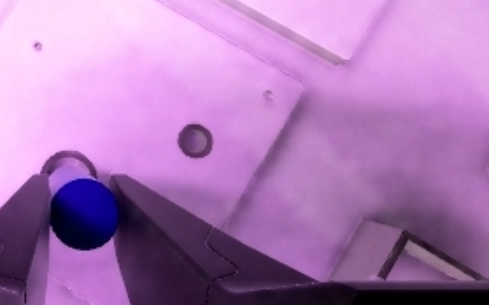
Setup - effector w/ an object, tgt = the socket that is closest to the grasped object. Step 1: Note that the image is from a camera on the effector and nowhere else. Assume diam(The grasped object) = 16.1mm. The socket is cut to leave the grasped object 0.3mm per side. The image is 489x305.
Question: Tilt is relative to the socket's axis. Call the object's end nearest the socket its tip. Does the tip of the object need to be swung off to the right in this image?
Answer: Yes.
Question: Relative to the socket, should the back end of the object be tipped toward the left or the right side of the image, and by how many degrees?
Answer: Toward the left side, 5 degrees
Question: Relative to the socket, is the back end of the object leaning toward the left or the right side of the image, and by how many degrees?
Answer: Toward the right side, 5 degrees
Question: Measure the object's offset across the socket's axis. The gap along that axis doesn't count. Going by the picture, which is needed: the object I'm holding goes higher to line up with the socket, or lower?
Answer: higher
